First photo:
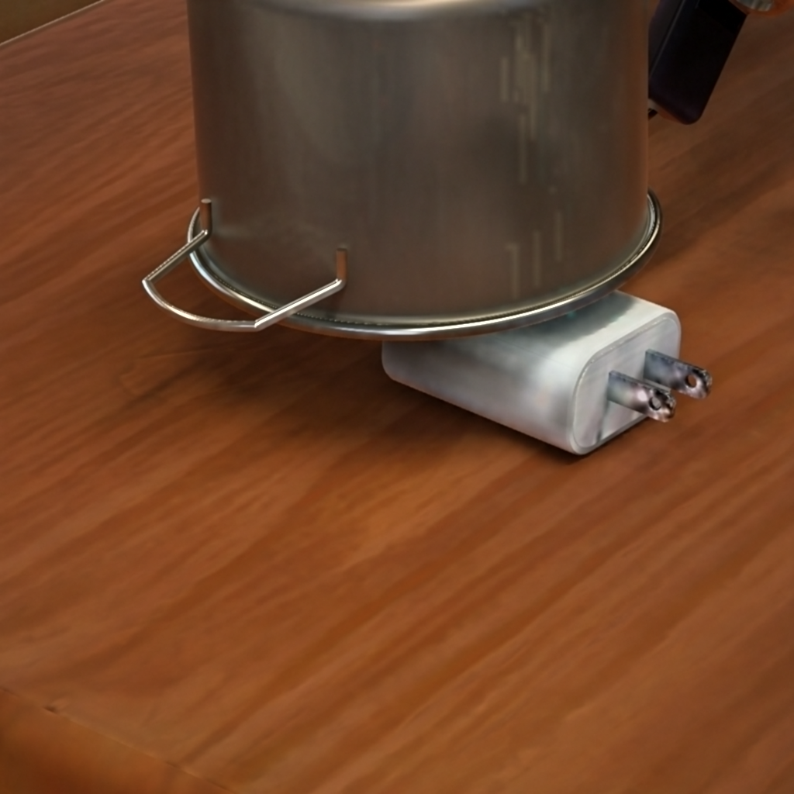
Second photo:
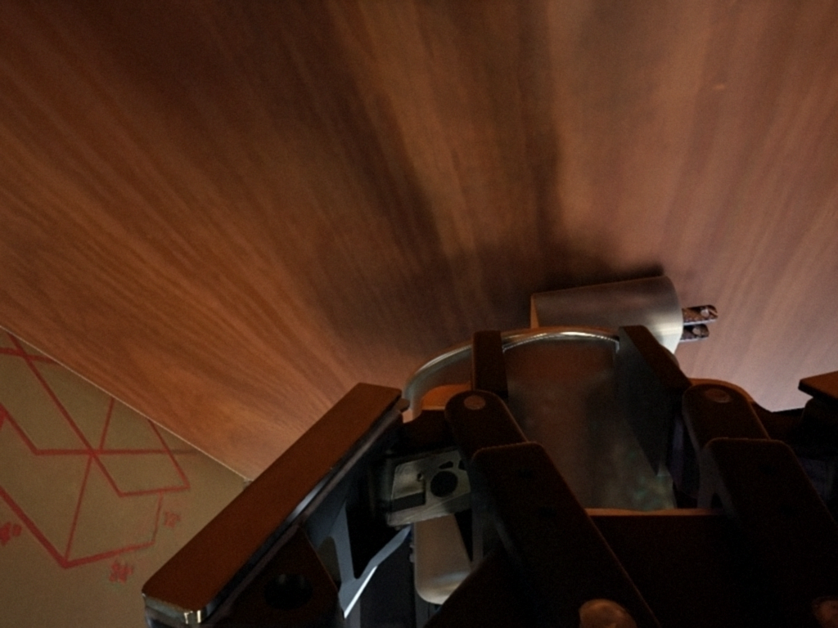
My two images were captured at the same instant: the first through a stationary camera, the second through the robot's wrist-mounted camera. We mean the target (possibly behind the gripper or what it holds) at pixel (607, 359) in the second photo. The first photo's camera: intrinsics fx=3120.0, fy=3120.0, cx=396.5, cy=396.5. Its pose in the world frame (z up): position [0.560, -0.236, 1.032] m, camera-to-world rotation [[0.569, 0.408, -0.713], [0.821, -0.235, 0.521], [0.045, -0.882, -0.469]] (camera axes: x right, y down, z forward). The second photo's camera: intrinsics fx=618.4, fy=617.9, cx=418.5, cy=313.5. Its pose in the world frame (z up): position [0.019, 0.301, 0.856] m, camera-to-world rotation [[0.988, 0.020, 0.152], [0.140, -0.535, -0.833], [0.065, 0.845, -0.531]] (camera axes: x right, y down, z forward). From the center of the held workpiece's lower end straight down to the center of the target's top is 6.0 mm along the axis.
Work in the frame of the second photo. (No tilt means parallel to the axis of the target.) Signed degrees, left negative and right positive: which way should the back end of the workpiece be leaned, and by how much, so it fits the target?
+4°

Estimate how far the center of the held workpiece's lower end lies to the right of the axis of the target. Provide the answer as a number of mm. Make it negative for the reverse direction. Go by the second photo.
-26.2

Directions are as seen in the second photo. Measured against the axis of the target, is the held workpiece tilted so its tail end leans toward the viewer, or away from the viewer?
Away

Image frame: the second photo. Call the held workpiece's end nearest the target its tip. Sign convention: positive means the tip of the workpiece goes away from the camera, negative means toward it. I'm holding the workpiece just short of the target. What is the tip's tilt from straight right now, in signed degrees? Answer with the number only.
-3
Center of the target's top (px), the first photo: [534, 293]
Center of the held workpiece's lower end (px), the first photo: [424, 232]
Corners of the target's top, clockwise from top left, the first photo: [395, 280], [484, 235], [674, 306], [587, 356]
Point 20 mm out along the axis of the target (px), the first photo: [541, 202]
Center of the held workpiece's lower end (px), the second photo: [536, 387]
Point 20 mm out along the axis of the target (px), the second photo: [620, 411]
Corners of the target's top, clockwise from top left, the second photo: [540, 348], [685, 329], [668, 369], [539, 385]
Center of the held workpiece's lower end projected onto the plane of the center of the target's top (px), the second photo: [533, 372]
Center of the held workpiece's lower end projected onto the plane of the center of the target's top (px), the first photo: [423, 259]

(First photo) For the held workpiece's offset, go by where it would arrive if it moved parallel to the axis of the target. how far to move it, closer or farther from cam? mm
closer, 12.7 mm
